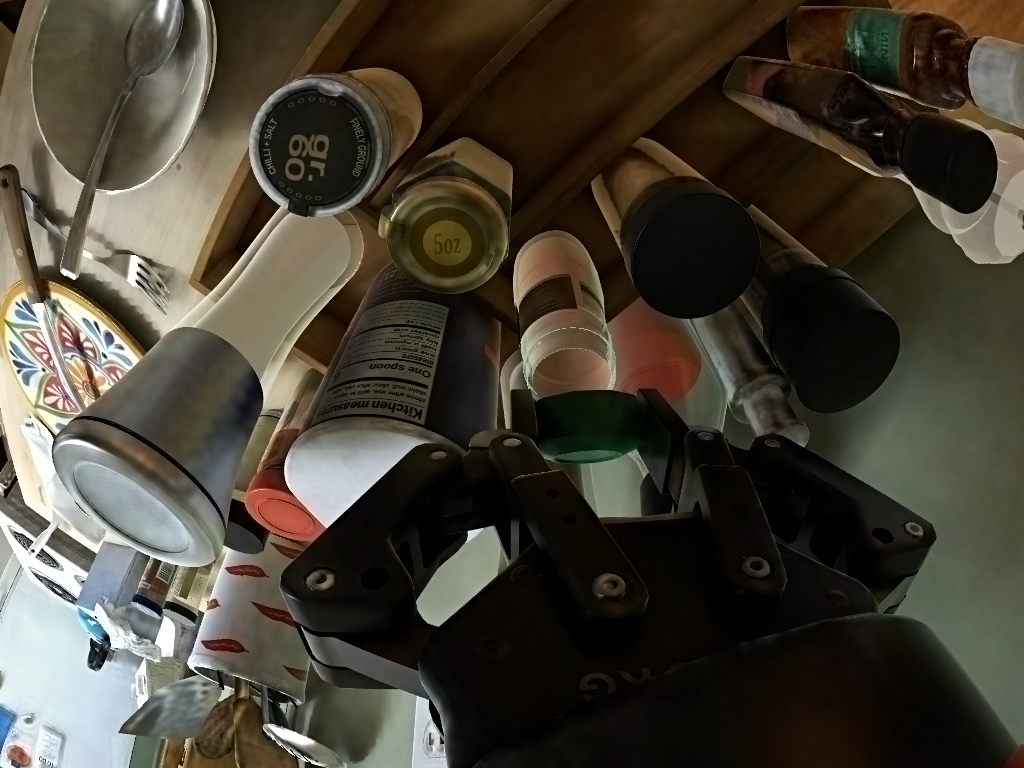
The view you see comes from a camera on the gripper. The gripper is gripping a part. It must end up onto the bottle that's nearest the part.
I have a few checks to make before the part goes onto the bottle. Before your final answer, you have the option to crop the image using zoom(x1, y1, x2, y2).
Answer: zoom(470, 250, 720, 500)
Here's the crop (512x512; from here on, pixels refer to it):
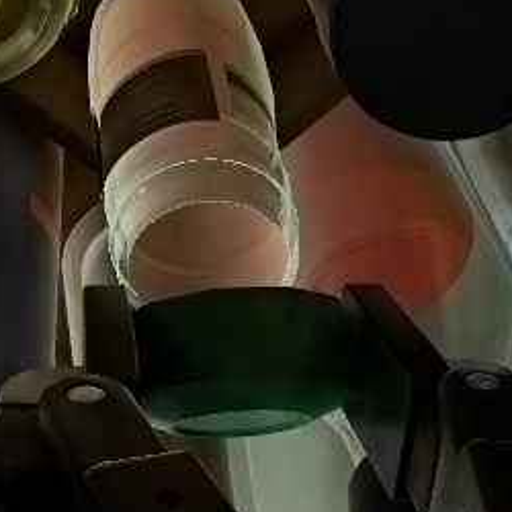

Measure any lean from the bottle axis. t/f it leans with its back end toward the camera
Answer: false

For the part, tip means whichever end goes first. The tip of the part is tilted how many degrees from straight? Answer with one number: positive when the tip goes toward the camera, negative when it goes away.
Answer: +30°

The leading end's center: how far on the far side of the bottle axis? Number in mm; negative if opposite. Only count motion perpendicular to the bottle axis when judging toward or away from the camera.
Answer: -3.4

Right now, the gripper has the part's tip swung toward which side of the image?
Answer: Right
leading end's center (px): (232,324)
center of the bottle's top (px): (208,269)
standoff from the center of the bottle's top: 19.3 mm
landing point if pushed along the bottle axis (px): (221,253)
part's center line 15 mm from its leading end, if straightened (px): (242,388)
